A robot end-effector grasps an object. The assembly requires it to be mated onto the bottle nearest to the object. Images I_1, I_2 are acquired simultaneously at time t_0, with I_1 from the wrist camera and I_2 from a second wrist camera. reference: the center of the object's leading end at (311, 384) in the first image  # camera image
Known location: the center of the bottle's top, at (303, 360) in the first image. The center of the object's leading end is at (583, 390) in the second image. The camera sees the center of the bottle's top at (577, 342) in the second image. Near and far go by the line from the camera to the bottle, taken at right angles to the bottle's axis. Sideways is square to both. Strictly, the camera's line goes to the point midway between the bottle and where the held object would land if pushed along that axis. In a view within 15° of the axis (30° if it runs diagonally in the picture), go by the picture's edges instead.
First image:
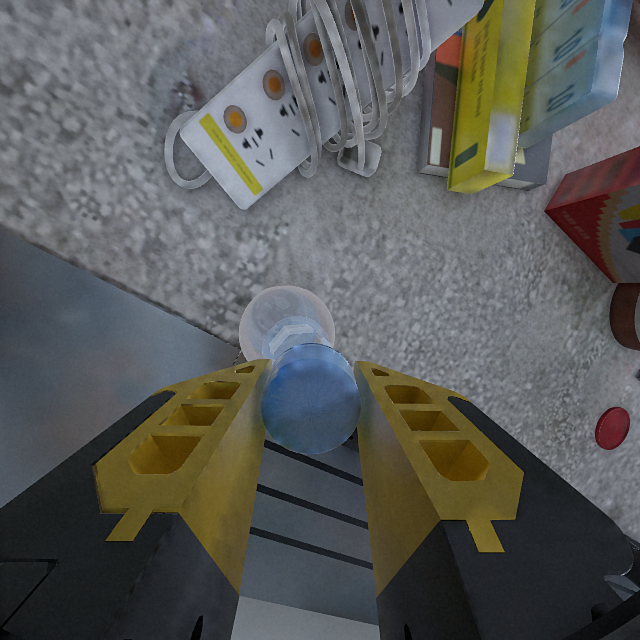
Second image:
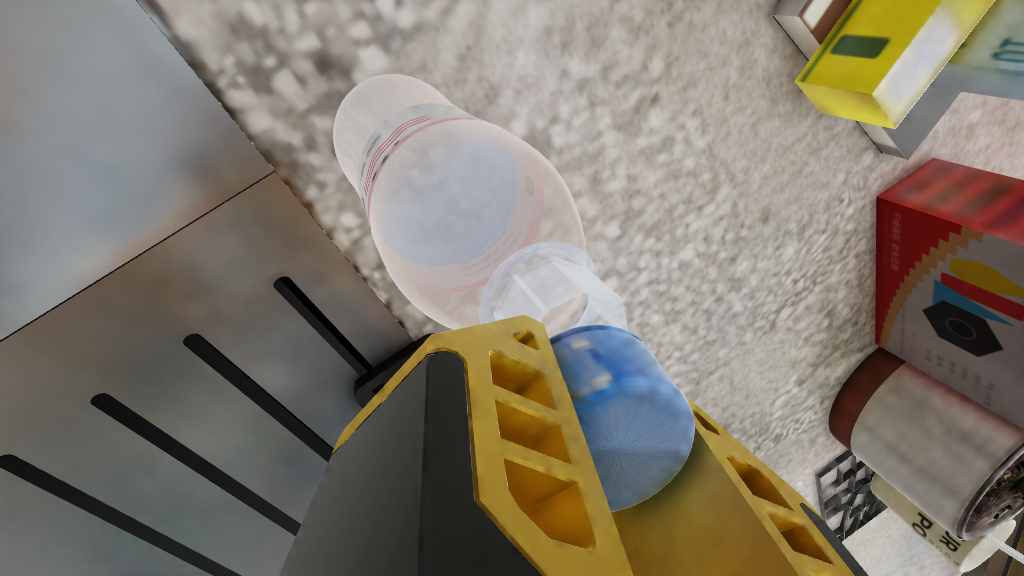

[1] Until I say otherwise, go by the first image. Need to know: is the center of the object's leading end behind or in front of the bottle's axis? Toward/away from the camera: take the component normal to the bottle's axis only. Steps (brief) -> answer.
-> The first image: leading end at (311, 384), bottle at (303, 360)
The second image: leading end at (583, 390), bottle at (577, 342)
Let g be the gap along the axis, d the offset away from the first image's camera, and s the offset to the right in the first image
s ≈ -1.5 mm
In the first image it looks 9.0 mm out along the axis: 0.32 g + 0.95 d + 0.02 s = 9.0
In the second image it looks 8.4 mm out along the axis: 0.71 g + 0.52 d + 0.47 s = 8.4
Solving: g = 7.8 mm, d = 6.9 mm
So: behind
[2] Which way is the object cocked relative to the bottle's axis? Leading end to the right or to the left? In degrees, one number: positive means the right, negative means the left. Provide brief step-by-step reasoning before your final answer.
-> Leading end at (311, 384)
10 mm back along its center line: (311, 396)
If it were straight, that would be at (317, 395)
The difference has a component of 6.1 px to the left
At about 3.03 px/mm, that's 6.1 / 3.03 = 2.0 mm
Its back end leans asin(2.0 / 10) = 12° that way, so its leading end points to the right
So: 12
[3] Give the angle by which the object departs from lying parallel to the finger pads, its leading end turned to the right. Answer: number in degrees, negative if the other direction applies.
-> 0
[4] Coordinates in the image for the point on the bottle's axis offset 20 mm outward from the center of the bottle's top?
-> (313, 378)
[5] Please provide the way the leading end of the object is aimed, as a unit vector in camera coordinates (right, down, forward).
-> [-0.02, -0.15, 0.99]
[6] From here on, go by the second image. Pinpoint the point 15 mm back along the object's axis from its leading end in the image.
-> (609, 438)
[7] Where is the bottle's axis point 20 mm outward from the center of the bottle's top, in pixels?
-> (629, 400)
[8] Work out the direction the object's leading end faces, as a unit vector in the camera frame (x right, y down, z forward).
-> [-0.19, -0.41, 0.89]
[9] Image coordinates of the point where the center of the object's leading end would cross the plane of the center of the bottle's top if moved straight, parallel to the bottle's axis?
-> (566, 369)
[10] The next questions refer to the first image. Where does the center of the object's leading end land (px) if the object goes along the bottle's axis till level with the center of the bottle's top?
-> (307, 377)
